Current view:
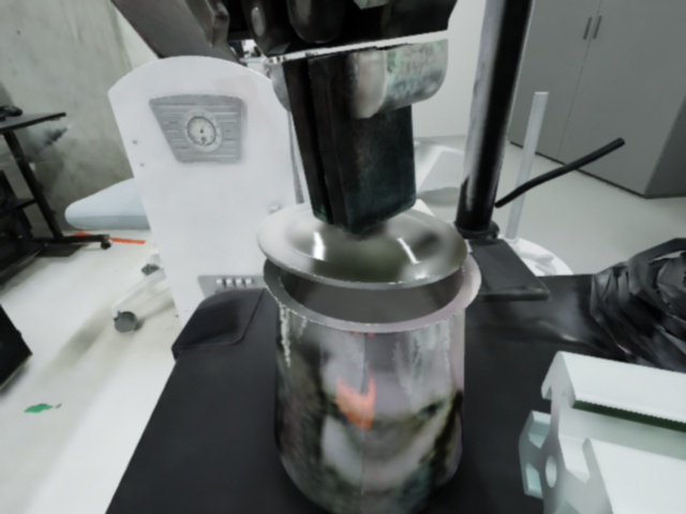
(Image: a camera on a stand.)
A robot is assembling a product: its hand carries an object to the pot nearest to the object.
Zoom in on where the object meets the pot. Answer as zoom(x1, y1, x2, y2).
zoom(160, 110, 550, 500)
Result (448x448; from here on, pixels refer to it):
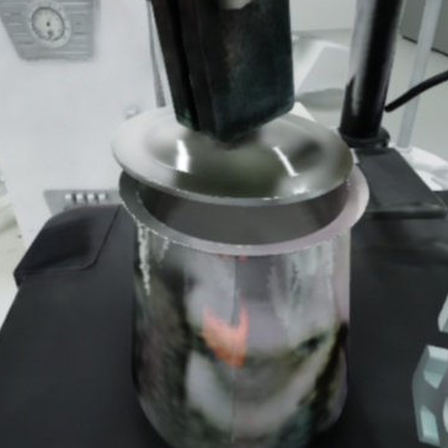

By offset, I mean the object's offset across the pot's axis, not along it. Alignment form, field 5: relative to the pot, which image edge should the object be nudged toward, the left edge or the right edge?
Right edge

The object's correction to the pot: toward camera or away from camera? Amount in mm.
Toward camera, 6.6 mm.

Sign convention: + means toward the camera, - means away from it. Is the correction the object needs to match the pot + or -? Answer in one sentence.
The correction is +.

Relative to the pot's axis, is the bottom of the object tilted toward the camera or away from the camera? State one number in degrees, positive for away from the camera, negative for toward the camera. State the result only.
-4

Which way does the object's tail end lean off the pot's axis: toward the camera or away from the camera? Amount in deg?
Away, 4°

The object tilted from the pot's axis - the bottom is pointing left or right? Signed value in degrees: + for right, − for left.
-4

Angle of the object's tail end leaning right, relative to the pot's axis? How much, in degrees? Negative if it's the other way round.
4
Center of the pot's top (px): (241, 171)
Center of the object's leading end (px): (230, 144)
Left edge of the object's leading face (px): (115, 136)
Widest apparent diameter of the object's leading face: 241 px
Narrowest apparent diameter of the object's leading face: 97 px
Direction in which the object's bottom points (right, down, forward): [-0.05, 0.89, 0.45]
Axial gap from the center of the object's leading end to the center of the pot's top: 3.6 mm
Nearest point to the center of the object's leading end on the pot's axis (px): (241, 157)
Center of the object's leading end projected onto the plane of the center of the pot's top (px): (230, 157)
